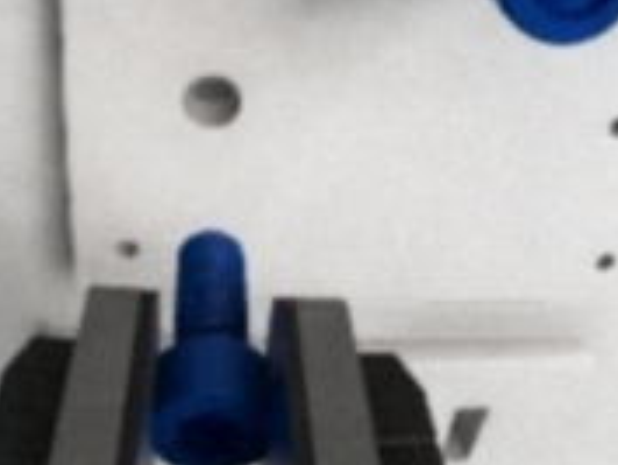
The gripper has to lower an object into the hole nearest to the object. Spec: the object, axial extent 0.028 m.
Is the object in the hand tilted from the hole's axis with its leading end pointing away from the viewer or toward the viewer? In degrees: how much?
0°

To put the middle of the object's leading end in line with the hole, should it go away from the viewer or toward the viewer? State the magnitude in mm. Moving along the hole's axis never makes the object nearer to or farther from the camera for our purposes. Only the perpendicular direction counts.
Toward, 5.0 mm
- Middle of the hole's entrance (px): [211, 102]
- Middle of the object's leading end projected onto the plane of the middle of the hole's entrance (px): [213, 131]
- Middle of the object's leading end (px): [211, 257]
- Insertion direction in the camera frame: [-0.03, -0.52, 0.85]
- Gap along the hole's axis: 31.5 mm
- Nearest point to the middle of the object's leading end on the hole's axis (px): [208, 224]

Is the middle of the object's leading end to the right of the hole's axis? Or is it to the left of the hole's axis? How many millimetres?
Right, 0.4 mm
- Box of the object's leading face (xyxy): [177, 230, 245, 283]
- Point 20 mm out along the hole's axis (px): [209, 172]
